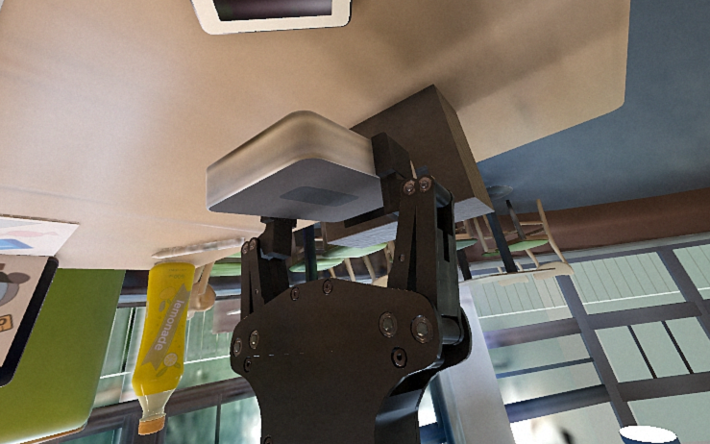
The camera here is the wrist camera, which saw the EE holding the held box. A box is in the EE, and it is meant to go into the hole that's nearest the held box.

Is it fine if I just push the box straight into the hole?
Not yet. Swing the box's rear end 4° up in the image and 3° farther from the camera, pivoting on its leading end. Then guide it straight in.
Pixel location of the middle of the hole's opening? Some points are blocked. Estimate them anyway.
(383, 198)
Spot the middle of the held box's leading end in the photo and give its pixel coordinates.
(373, 194)
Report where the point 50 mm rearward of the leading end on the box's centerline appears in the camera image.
(316, 180)
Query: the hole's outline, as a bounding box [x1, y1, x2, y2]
[340, 164, 436, 228]
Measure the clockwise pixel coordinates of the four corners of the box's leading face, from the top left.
(334, 195), (411, 163), (420, 193), (339, 222)
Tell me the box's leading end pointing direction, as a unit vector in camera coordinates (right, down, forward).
[0.60, 0.23, 0.76]
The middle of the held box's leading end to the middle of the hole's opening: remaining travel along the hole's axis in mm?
11.0 mm
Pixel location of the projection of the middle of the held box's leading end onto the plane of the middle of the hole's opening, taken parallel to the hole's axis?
(383, 198)
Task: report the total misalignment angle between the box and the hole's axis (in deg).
5°
